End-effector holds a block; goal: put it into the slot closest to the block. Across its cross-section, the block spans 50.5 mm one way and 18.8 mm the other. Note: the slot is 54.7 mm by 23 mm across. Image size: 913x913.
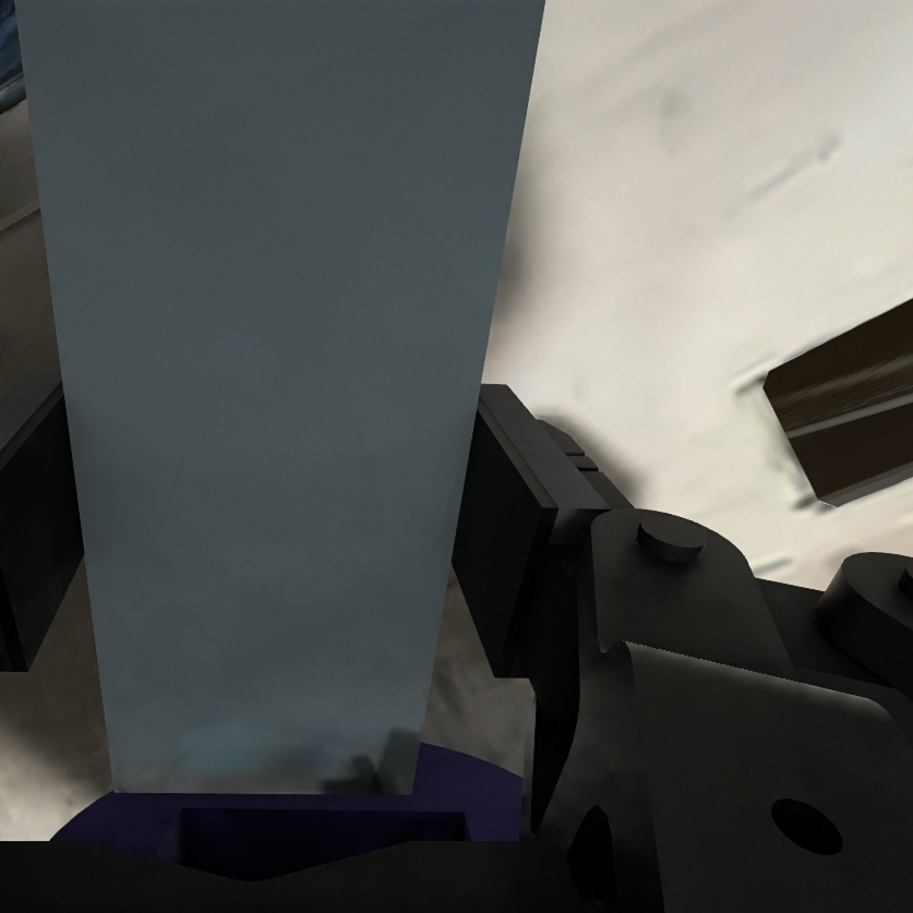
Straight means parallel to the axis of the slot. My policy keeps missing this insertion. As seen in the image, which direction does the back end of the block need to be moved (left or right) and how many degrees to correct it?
Left, 3.8 degrees
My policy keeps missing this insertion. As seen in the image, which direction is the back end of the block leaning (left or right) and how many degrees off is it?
Right, 3.8 degrees
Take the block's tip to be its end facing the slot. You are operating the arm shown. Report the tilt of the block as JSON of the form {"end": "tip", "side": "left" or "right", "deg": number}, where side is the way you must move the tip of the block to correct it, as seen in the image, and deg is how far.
{"end": "tip", "side": "right", "deg": 3.8}
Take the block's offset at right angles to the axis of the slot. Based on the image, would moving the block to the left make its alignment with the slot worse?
Yes
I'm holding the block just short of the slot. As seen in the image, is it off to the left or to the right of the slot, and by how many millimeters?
To the left, 7.8 mm
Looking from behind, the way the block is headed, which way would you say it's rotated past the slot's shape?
Counterclockwise.
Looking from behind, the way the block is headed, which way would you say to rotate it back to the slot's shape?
Clockwise.
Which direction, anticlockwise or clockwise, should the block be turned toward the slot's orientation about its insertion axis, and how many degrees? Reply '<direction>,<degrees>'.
clockwise,7.9
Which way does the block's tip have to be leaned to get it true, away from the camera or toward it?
Toward
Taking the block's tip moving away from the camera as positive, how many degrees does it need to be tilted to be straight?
-22.9°
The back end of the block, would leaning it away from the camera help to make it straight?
Yes
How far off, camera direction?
6.5 mm too far from the camera.
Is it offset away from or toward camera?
Away
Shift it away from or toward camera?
Toward
